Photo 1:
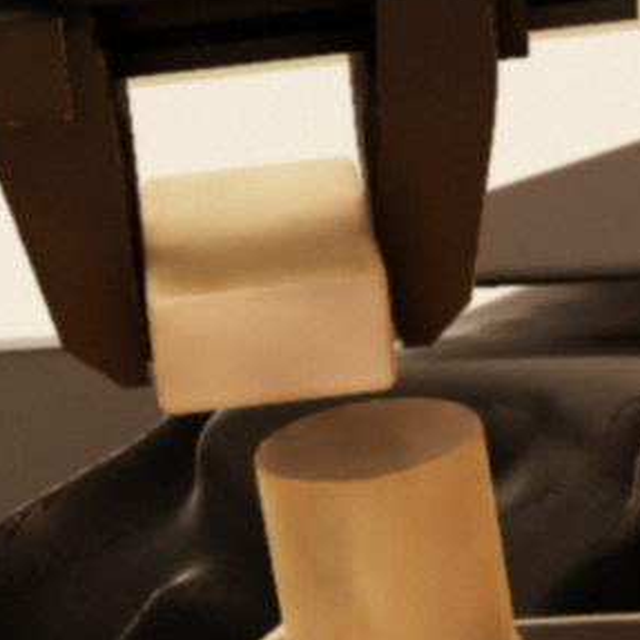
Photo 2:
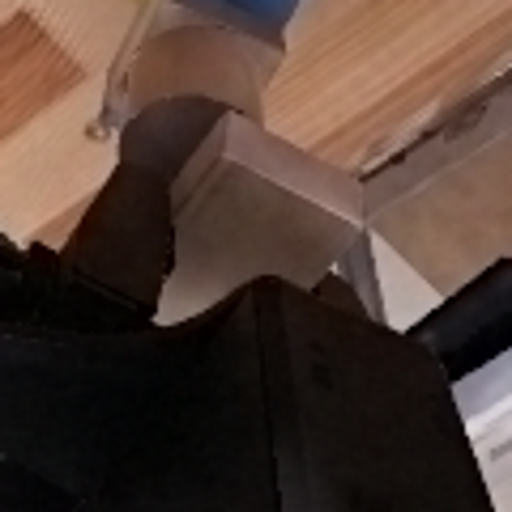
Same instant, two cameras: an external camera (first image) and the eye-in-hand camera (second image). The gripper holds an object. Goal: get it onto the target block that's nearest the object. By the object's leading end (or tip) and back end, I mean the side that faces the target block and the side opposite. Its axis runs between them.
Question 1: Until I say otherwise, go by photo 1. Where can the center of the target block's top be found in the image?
(367,438)
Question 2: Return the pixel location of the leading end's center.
(269,338)
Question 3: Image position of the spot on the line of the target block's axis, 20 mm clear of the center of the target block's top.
(342,289)
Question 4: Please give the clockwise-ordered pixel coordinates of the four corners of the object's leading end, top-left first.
(152,289), (366,265), (398,392), (161,419)
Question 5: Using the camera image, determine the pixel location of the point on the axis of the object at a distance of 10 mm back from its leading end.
(260,262)
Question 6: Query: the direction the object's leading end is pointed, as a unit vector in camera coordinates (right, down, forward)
[0.10, 0.95, 0.31]
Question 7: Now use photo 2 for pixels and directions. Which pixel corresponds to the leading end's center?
(210,250)
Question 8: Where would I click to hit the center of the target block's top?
(191,158)
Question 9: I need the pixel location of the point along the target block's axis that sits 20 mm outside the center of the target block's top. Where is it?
(188,219)
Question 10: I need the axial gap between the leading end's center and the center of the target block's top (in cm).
1.21
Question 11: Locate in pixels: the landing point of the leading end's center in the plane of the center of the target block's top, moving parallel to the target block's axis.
(210,213)
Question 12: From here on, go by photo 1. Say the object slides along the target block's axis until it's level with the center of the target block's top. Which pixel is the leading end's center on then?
(284,426)
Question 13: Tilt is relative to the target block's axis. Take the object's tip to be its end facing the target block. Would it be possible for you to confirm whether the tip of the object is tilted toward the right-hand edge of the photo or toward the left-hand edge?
It is tilted toward the left-hand edge.
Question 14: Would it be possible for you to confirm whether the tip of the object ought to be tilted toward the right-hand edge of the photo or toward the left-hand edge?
It ought to be tilted toward the right-hand edge.
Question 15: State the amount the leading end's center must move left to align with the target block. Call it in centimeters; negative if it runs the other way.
-1.02
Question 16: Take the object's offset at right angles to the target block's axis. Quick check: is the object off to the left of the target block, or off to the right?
It's off to the left.
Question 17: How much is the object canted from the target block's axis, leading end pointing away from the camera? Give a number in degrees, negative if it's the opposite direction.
-2.8
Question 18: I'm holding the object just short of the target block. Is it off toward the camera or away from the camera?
It's off away from the camera.
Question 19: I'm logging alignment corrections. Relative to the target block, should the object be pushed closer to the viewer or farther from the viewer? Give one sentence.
It should be pushed closer to the viewer.
